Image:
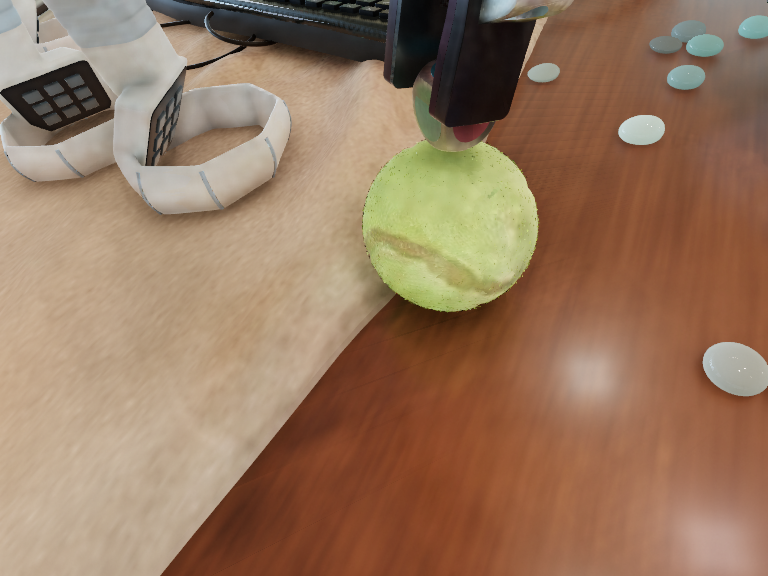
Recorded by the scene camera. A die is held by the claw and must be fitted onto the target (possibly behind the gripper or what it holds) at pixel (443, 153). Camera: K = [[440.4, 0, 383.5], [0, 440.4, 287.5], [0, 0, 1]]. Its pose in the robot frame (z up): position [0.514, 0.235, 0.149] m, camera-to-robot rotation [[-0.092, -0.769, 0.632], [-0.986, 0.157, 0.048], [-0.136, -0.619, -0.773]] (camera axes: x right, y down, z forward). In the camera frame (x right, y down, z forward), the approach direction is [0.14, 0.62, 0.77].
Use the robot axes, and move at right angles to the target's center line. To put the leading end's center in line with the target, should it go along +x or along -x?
-x
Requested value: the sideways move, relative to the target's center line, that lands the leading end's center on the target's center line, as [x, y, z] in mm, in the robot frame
[-1.1, 3.5, 0.0]
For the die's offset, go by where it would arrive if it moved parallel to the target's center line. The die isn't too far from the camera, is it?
Yes, it is.
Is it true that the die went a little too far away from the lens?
Yes
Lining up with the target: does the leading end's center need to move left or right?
left
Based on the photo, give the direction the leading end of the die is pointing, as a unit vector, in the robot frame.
[0.00, -0.02, -1.00]
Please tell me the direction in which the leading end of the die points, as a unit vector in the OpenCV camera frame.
[0.15, 0.61, 0.78]
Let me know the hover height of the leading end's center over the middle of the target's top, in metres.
0.006 m
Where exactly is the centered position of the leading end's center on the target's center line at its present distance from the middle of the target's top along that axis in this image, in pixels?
(442, 137)
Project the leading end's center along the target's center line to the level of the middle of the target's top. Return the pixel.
(453, 149)
